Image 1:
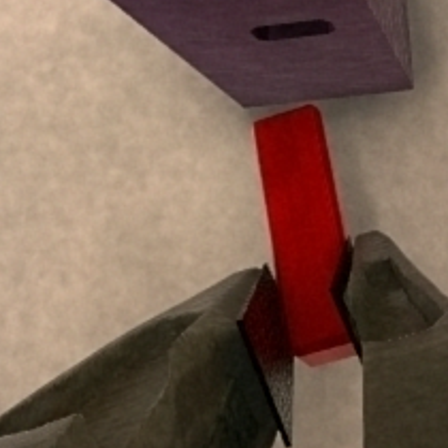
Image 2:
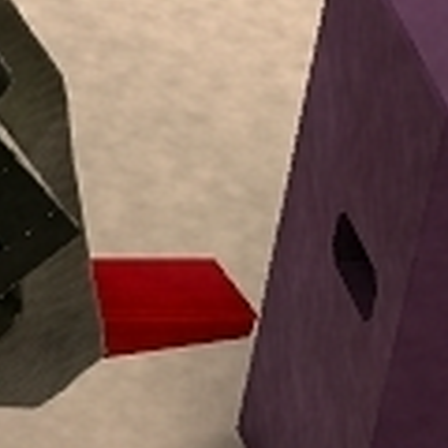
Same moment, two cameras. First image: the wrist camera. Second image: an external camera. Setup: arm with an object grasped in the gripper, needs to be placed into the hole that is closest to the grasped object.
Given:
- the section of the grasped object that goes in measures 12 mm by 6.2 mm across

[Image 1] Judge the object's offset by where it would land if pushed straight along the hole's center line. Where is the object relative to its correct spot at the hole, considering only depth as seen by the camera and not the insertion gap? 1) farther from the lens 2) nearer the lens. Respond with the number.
1
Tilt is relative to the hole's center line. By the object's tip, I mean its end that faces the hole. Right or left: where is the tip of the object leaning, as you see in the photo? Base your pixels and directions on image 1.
left
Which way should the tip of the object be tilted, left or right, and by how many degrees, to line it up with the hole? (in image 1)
Right, 8 degrees
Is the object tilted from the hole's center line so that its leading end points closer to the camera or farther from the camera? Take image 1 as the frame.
farther
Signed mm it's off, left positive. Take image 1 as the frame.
2.0 mm
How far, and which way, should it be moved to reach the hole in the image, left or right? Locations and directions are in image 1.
2.0 mm right
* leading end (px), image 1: (285, 113)
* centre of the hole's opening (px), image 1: (292, 30)
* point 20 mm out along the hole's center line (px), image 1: (298, 148)
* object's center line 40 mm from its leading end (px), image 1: (330, 342)
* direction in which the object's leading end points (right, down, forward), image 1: [-0.19, -0.86, 0.46]
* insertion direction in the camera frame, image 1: [-0.05, -0.97, 0.25]
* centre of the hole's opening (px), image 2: (354, 266)
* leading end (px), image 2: (236, 297)
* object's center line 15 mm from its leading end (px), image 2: (130, 306)
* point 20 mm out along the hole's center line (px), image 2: (192, 282)
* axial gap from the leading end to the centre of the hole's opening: 12.4 mm
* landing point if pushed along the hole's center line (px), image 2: (335, 288)
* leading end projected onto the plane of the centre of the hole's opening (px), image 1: (281, 44)
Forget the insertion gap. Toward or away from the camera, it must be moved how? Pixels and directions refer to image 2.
Toward the camera
